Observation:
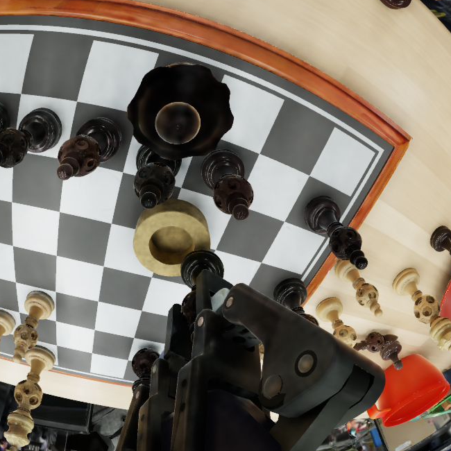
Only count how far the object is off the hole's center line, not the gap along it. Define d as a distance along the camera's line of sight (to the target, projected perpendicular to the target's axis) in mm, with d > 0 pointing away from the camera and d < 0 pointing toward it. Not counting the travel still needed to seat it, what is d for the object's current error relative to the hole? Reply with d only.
13
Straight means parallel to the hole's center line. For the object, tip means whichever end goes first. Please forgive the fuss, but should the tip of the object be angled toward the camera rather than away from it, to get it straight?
Yes
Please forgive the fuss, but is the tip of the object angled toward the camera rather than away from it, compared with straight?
No
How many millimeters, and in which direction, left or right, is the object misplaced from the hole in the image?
19 mm, right
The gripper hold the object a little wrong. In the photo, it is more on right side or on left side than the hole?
Right side
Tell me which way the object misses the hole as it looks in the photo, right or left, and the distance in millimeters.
Right, 19 millimeters
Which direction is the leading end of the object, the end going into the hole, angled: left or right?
right
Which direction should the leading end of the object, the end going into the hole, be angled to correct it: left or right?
left
